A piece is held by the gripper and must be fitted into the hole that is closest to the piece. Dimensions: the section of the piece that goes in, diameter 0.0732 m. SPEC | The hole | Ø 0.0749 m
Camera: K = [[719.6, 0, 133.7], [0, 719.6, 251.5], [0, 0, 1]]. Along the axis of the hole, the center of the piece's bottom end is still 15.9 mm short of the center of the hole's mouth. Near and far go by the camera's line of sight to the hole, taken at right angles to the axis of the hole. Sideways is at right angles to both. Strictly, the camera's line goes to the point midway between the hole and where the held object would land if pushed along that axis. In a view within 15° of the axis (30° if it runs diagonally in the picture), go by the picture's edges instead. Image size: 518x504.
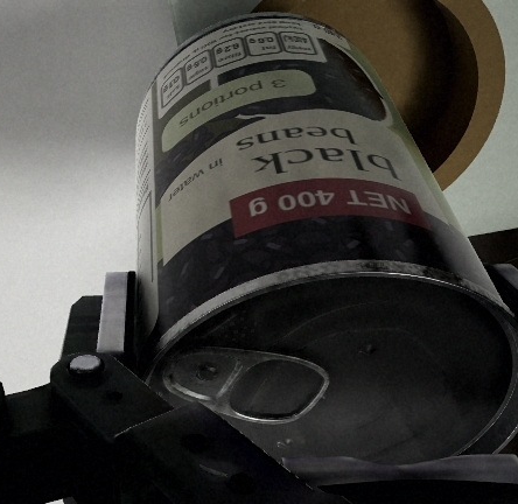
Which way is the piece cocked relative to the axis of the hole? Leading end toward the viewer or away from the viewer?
toward
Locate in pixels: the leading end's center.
[257, 127]
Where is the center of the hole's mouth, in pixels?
[354, 105]
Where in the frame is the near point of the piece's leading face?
[208, 26]
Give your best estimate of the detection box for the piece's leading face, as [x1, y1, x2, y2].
[138, 11, 378, 220]
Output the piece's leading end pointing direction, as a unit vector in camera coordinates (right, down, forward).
[0.00, -0.65, 0.76]
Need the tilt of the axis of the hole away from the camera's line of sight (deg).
24°
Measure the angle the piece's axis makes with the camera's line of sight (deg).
32°
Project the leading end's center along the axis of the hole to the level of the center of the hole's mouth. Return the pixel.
[252, 108]
